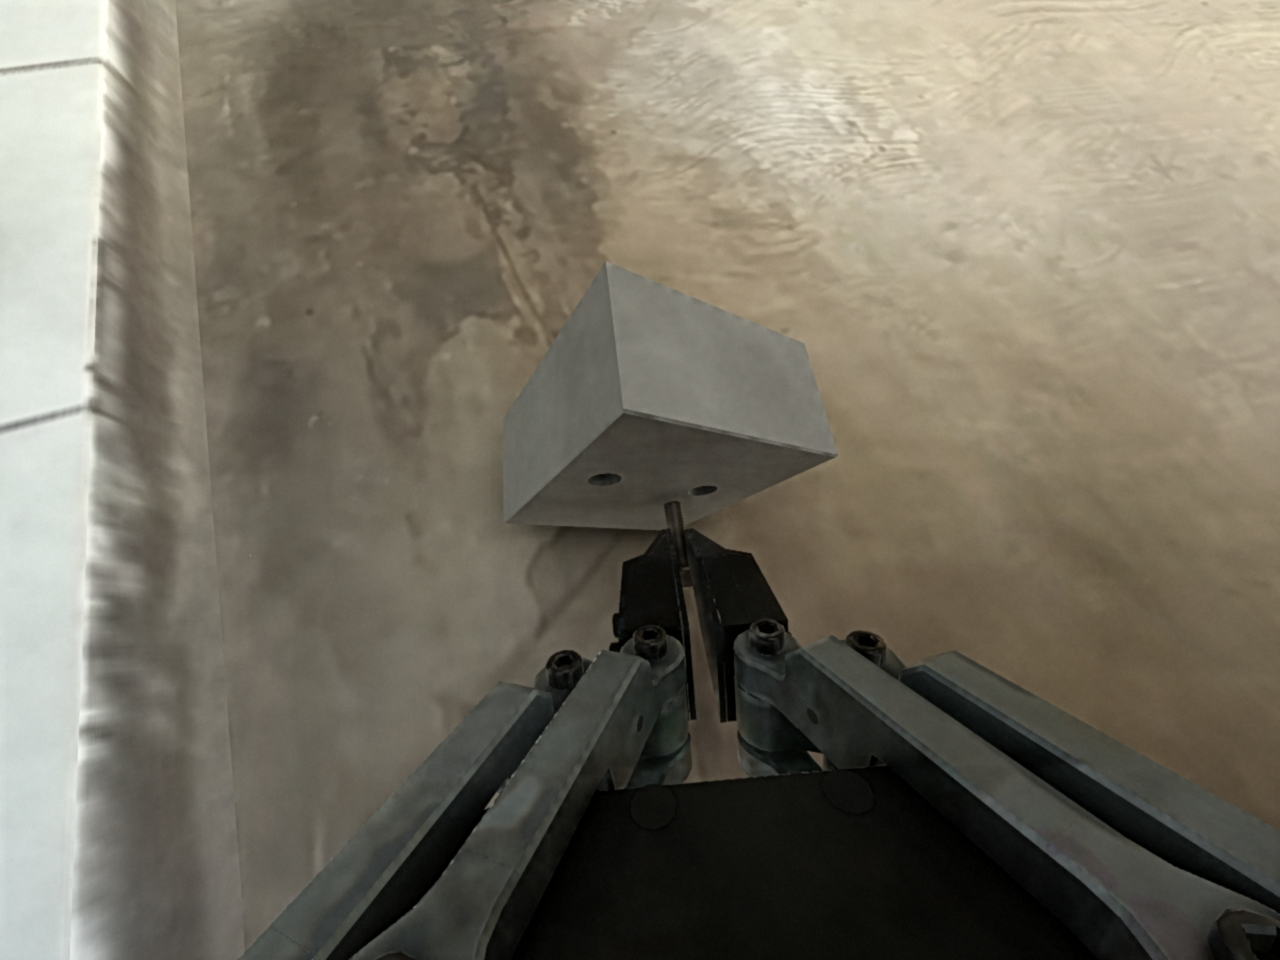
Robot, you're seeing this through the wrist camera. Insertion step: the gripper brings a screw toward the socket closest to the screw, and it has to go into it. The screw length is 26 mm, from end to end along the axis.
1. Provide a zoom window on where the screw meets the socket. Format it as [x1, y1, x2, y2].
[600, 450, 770, 620]
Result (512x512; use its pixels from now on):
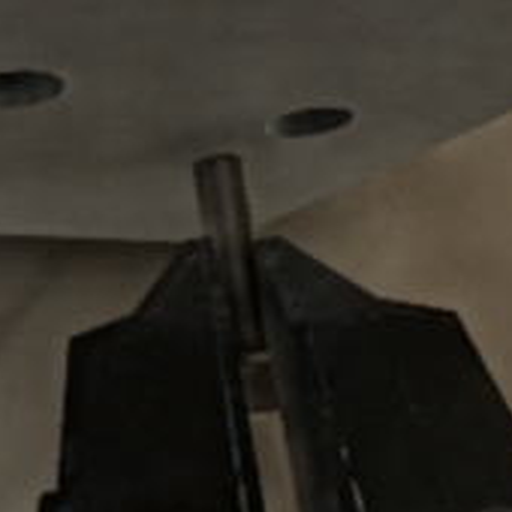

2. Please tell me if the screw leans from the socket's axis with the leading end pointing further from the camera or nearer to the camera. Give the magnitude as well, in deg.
nearer, 1°

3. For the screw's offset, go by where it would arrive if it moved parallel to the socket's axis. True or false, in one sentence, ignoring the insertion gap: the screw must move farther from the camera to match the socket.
False, it must not move farther from the camera.

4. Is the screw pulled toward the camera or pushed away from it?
pushed

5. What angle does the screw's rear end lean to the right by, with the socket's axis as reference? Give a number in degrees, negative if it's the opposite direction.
0
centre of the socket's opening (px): (309, 122)
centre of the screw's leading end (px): (217, 160)
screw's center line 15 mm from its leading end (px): (238, 302)
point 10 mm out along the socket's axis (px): (326, 216)
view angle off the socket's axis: 72°
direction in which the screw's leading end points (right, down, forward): [-0.12, -0.93, 0.34]
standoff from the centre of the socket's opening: 1.9 mm
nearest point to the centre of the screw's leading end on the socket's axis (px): (312, 140)
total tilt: 1°
